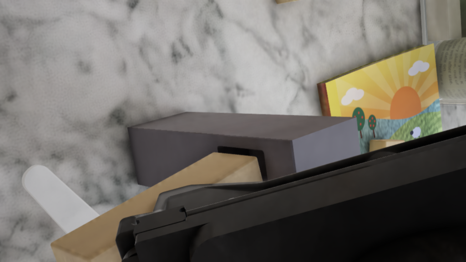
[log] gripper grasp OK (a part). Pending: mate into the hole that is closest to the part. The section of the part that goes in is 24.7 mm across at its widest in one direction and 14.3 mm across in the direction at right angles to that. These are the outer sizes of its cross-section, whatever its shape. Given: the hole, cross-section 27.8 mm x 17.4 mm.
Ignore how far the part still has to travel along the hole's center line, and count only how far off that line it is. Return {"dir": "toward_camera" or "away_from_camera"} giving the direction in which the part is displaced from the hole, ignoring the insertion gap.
{"dir": "toward_camera"}
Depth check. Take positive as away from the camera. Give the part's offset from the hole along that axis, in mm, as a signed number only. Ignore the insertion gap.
-2
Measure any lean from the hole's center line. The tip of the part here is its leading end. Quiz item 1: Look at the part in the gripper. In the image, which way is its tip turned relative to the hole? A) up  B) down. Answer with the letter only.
A
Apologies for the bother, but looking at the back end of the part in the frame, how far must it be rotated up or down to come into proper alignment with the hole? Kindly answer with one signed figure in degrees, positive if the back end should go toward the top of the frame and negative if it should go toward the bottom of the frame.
+9°
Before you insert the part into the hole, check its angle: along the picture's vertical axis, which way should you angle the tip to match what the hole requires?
Down
